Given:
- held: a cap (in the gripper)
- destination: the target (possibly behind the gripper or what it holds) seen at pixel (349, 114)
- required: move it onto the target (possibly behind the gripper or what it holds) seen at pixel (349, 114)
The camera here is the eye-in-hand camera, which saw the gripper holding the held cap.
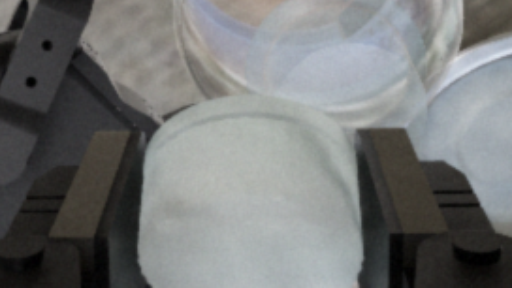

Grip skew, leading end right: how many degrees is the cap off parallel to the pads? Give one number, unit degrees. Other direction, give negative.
1

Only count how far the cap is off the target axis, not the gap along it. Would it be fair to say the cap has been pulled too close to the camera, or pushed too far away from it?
pulled

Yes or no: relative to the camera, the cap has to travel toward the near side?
No

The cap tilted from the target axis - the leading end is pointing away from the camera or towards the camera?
towards

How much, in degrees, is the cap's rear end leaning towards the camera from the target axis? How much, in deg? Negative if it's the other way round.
-19

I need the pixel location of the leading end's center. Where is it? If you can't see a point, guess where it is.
(250,169)

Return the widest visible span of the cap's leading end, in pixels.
213 px

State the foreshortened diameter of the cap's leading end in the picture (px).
141 px

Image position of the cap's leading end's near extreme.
(225,95)

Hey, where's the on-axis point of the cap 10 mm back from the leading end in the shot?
(249,226)

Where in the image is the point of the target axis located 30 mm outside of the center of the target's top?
(382,219)

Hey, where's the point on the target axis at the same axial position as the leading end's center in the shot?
(367,169)

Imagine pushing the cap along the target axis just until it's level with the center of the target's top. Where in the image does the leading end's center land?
(243,113)

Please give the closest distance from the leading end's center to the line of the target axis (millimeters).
17 mm
